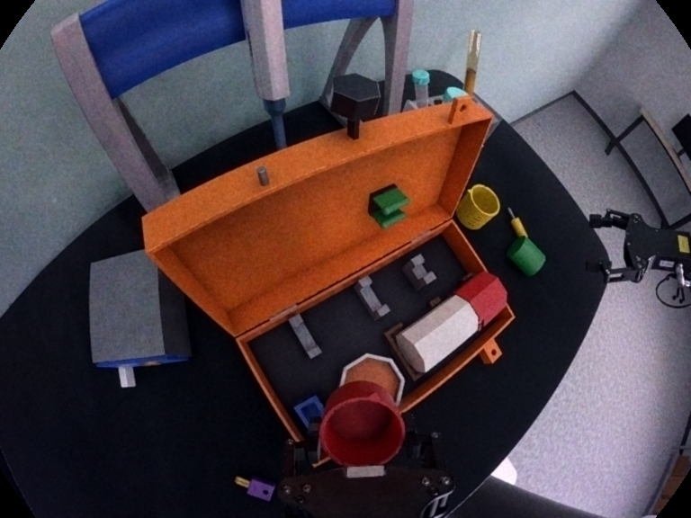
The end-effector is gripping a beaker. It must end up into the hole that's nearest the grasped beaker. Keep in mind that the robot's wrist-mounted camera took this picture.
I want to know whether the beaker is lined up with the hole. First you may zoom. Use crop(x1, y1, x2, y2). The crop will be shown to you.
crop(240, 270, 440, 470)
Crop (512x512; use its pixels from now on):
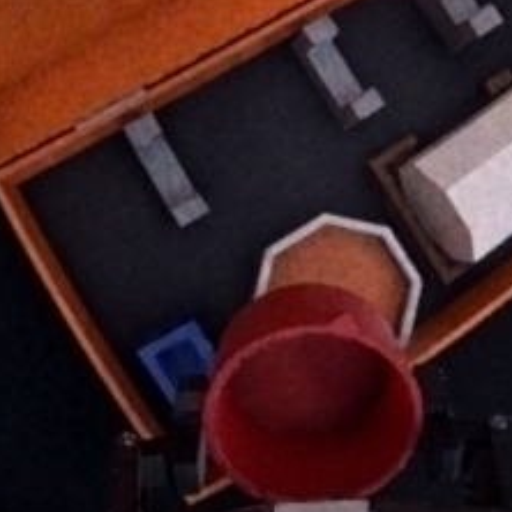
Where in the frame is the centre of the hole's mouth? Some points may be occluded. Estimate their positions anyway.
(338, 299)
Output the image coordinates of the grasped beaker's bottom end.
(308, 365)
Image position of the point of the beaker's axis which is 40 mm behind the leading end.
(312, 420)
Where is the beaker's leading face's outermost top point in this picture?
(308, 282)
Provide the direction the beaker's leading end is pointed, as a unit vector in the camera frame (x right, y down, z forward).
[0.02, 0.17, 0.98]
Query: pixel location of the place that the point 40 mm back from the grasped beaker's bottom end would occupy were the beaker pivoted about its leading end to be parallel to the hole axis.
(338, 394)
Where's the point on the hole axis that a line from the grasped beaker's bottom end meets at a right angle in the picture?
(384, 318)
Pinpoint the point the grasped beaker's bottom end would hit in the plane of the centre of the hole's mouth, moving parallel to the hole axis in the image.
(277, 335)
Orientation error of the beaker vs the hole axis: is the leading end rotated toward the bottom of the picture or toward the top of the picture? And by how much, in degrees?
Up, 10 degrees
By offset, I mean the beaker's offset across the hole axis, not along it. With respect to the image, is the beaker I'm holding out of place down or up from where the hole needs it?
down
